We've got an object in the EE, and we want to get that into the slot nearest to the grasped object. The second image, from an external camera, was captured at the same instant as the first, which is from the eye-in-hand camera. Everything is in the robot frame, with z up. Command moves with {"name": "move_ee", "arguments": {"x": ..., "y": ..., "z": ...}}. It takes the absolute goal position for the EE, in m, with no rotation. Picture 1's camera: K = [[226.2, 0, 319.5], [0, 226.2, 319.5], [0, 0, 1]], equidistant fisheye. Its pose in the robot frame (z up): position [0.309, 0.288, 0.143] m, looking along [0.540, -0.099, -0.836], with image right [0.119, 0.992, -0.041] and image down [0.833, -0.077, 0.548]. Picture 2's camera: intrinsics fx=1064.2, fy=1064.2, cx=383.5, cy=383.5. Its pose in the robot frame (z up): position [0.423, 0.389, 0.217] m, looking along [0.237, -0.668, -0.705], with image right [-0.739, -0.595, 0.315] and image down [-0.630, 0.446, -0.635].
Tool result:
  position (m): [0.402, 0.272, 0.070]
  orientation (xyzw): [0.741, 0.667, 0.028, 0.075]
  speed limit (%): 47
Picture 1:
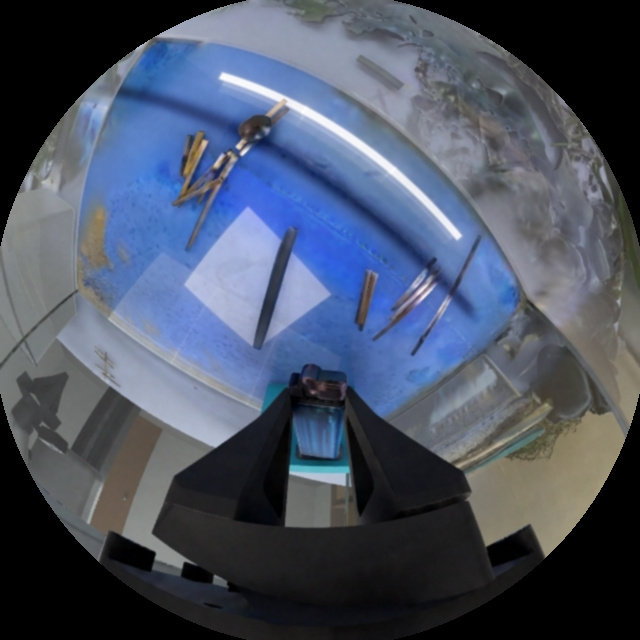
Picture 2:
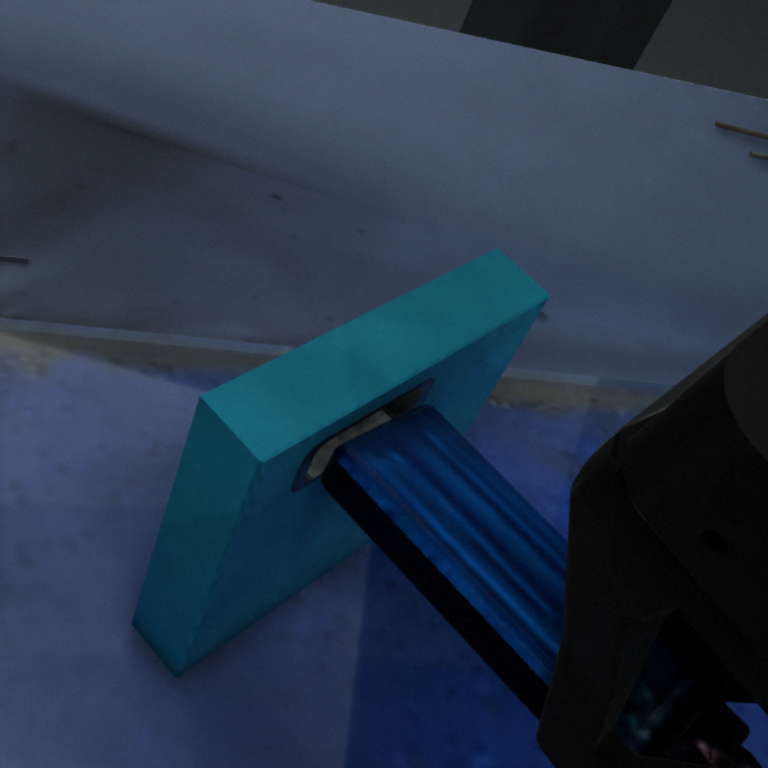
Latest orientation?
[0.741, 0.667, 0.028, 0.075]

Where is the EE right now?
[0.402, 0.272, 0.070]
